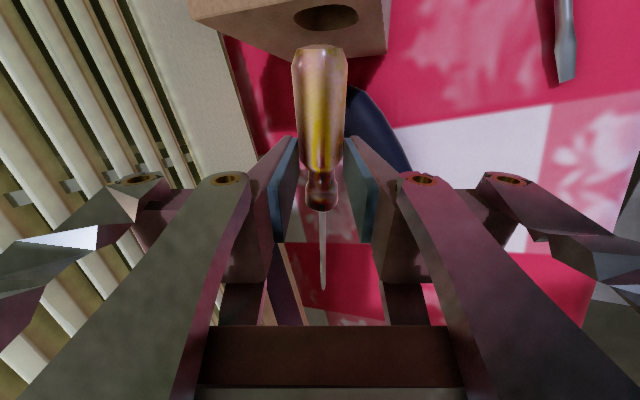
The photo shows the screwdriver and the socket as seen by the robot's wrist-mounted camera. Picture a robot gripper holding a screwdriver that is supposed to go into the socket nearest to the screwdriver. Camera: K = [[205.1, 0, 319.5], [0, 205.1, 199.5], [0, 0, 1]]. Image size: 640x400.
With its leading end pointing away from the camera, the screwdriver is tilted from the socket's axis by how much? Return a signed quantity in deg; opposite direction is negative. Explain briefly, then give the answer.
If it were straight, the screwdriver would be seen about 76° from end-on
It's seen about 90° from end-on
Its back end leans 90 - 76 = 14° away from the camera, so its leading end points toward the camera
Final answer: -14
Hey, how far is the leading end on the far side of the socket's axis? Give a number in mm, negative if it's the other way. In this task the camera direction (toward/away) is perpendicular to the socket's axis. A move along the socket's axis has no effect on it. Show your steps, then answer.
Leading end at (319, 42), socket at (326, 19)
Gap along the axis ≈ 6.5 mm
Pushed straight in, it lands at (319, 21)
Its miss has a component of 1.6 px away from the camera
Scale that way ≈ 1.03 px/mm
Offset = 1.6 / 1.03 = 1.6 mm
Final answer: 1.6
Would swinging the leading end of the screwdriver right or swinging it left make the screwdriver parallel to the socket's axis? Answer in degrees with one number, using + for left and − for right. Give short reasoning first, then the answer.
Leading end at (319, 42)
50 mm back along its center line: (321, 158)
If it were straight, that would be at (322, 166)
The difference has a component of 1.3 px left
At about 1.92 px/mm, that's 1.3 / 1.92 = 0.7 mm
Its back end leans asin(0.7 / 50) = 1° that way, so its leading end points right
Final answer: 1
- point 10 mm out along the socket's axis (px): (326, 51)
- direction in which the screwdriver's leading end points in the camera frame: [-0.02, -0.79, -0.61]
